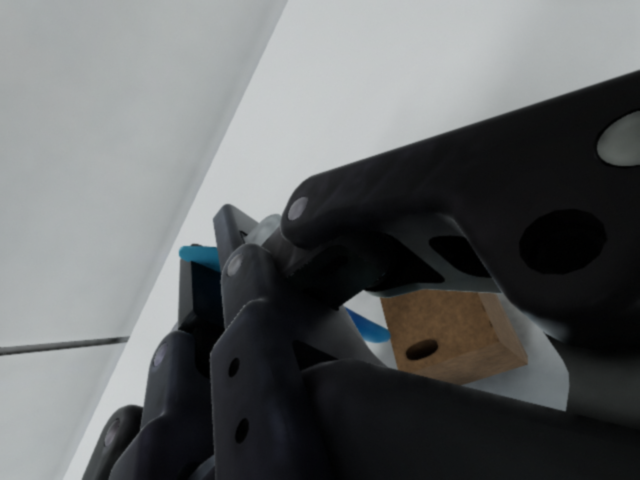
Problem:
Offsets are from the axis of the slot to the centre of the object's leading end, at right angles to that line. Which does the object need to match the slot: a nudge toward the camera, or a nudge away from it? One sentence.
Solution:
It needs a nudge toward the camera.
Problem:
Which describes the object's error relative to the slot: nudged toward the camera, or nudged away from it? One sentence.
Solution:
It's nudged away from the camera.
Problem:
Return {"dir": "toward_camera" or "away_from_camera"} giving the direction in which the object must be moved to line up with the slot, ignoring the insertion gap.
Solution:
{"dir": "toward_camera"}
